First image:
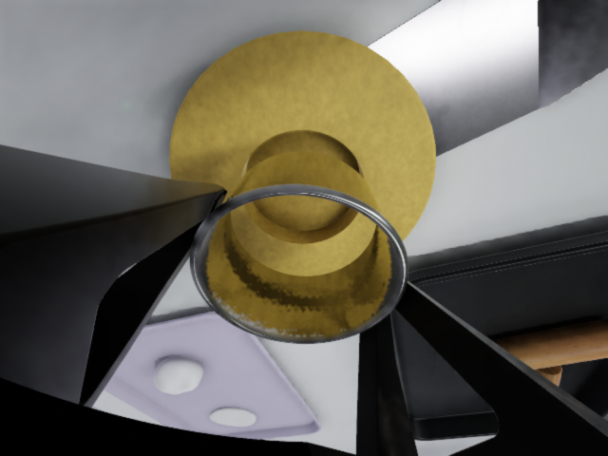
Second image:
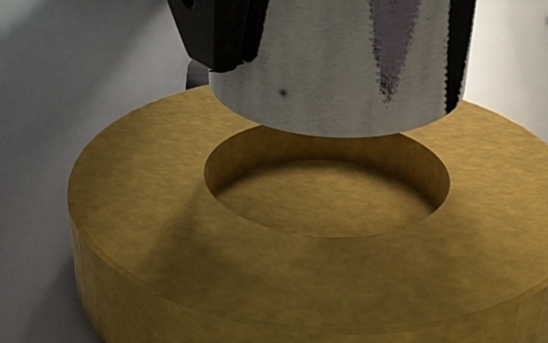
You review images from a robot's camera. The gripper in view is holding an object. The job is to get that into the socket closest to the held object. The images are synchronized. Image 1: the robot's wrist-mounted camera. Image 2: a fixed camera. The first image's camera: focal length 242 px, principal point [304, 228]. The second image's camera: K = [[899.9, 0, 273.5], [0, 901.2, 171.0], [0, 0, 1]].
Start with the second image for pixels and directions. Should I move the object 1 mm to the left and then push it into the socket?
No. Tilt the object's rear end 2.2° away from the viewer, pivoting on its leading end. Then make that move, and slide it straight in.

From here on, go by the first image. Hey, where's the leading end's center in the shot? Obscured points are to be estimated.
[303, 224]

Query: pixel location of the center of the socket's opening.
[302, 195]

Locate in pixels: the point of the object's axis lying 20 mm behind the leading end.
[300, 253]

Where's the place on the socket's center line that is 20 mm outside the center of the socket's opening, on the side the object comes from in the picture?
[301, 214]

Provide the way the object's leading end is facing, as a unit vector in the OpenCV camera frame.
[0.05, -0.57, 0.82]

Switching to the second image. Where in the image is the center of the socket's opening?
[326, 170]

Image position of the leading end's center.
[336, 76]

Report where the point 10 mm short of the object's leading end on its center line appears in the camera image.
[337, 40]

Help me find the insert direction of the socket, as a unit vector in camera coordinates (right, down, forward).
[-0.02, 0.88, 0.48]

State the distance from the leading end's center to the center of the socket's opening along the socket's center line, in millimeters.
28

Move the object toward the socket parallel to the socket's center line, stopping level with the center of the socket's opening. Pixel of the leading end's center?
[330, 170]

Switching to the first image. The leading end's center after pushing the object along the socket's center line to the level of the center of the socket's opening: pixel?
[303, 196]
